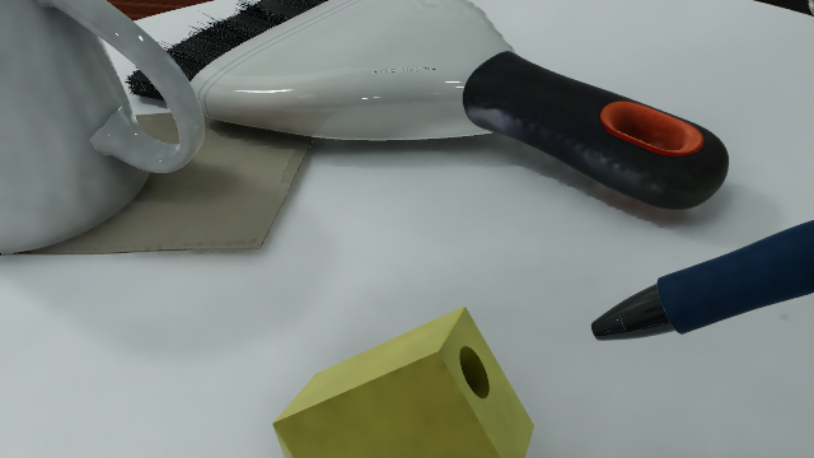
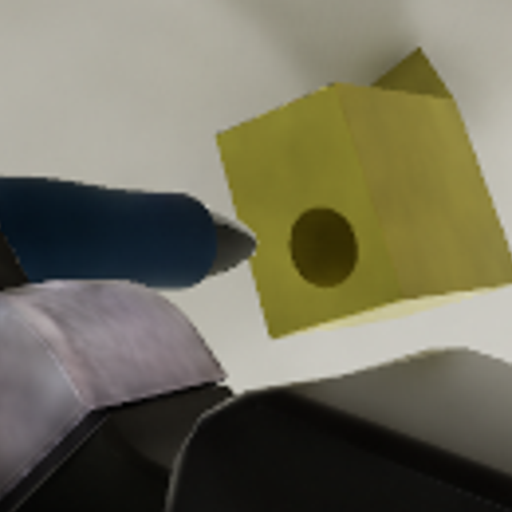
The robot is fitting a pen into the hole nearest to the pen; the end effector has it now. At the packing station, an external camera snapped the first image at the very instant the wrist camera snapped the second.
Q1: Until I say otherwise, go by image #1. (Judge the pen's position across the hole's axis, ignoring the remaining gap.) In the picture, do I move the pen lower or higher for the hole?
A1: Move it higher in the picture.
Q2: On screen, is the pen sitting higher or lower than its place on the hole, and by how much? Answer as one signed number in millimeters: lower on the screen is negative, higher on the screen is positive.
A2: -1.8 mm
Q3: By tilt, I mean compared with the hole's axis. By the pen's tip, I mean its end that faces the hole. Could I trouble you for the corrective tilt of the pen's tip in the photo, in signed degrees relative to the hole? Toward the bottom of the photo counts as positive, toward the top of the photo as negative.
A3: +3°
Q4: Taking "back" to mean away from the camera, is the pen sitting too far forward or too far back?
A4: too far forward
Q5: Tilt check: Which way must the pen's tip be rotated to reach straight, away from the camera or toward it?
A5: The tip must be rotated 3° toward the camera.
